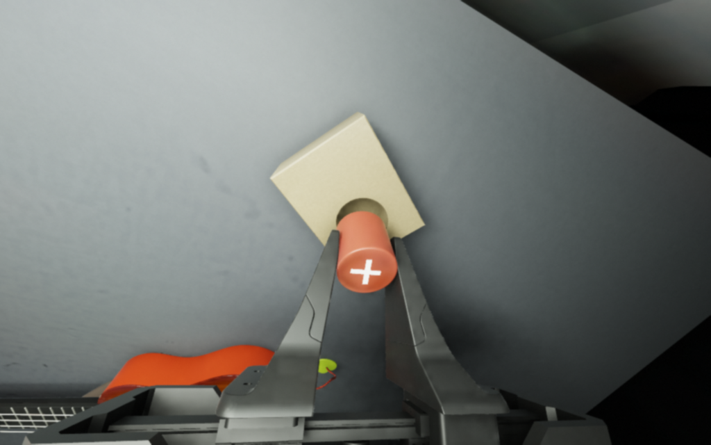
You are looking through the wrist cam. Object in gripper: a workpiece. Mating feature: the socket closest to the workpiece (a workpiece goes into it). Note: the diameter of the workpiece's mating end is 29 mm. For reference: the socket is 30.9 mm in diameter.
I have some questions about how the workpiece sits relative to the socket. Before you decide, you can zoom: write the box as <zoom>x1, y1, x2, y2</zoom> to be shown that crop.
<zoom>290, 150, 420, 280</zoom>
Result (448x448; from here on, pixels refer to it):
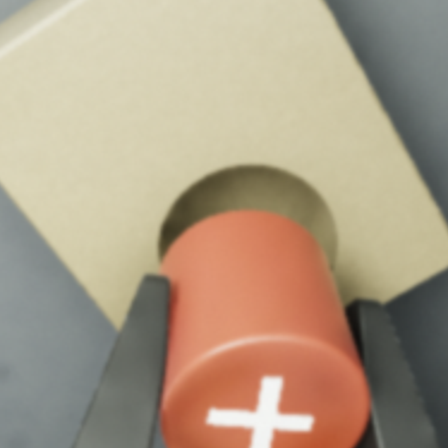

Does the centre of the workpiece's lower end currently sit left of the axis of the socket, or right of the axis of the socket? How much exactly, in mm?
left, 2.2 mm

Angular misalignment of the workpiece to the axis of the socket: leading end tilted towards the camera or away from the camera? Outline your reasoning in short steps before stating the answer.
Leading end at [243, 282]
30 mm back along its center line: [270, 407]
If it were straight, that would be at [268, 386]
The difference has a component of 21.9 px away from the camera
At about 6.07 px/mm, that's 21.9 / 6.07 = 3.6 mm
Its back end leans asin(3.6 / 30) = 7° that way, so its leading end points towards the camera
=> towards

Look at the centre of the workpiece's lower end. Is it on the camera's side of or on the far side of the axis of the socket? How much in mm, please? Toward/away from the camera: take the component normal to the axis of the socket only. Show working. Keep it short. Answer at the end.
Leading end at [243, 282], socket at [248, 249]
Gap along the axis ≈ 7.3 mm
Pushed straight in, it lands at [238, 262]
Its miss has a component of 10.6 px away from the camera
Scale that way ≈ 5.19 px/mm
Offset = 10.6 / 5.19 = 2.0 mm
=> far side, 2.0 mm

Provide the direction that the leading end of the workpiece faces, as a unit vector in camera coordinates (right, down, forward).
[-0.10, -0.54, 0.84]
